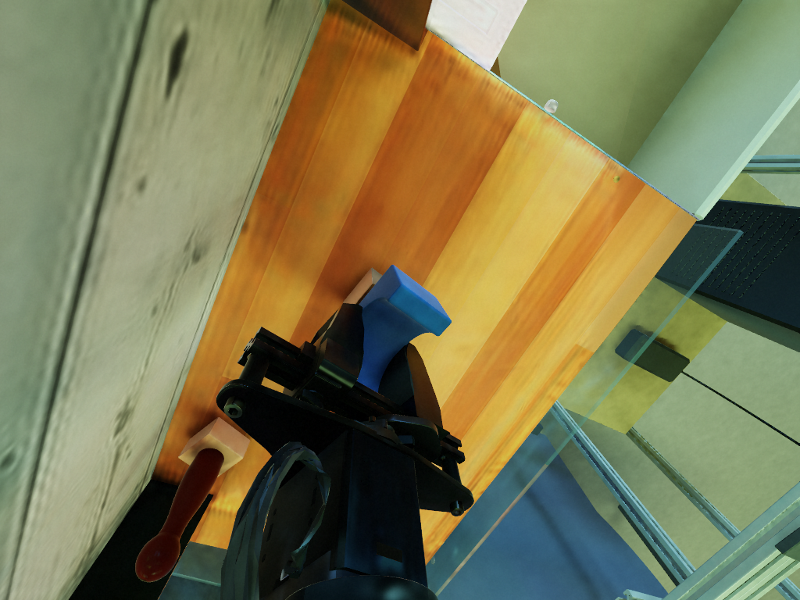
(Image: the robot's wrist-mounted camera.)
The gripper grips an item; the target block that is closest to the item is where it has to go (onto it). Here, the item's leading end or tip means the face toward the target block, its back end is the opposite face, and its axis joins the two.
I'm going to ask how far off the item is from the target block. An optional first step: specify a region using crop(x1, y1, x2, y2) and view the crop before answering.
crop(260, 220, 470, 430)
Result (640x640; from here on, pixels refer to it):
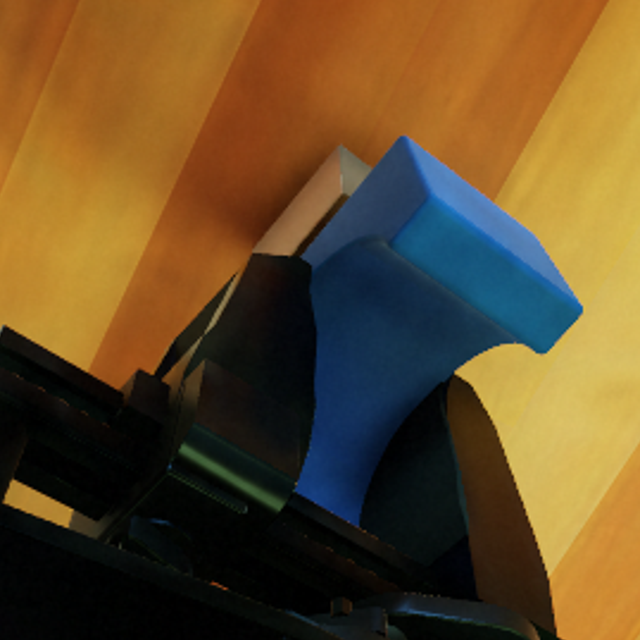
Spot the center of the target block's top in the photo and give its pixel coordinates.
[354, 299]
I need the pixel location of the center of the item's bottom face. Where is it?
[356, 320]
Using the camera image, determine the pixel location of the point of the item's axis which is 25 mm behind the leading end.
[375, 398]
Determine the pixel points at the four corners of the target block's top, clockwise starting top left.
[341, 189], [469, 285], [365, 400], [237, 314]
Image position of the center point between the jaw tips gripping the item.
[332, 369]
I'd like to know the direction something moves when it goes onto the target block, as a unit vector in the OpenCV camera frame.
[-0.09, -0.37, 0.93]
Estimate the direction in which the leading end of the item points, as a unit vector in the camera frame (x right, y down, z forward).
[-0.17, -0.38, 0.91]
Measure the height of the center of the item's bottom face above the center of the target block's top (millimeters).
13.0 mm
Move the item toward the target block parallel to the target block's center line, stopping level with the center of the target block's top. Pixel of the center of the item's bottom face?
[353, 288]
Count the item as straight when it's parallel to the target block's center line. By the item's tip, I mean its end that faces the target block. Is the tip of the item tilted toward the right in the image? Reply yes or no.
no
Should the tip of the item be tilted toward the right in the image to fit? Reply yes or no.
yes
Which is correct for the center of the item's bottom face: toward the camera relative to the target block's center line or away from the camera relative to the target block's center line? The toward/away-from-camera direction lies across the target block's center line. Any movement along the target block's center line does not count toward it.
toward
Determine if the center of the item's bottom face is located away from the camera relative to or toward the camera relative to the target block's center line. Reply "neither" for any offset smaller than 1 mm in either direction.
toward
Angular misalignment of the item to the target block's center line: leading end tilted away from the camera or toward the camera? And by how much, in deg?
toward, 2°
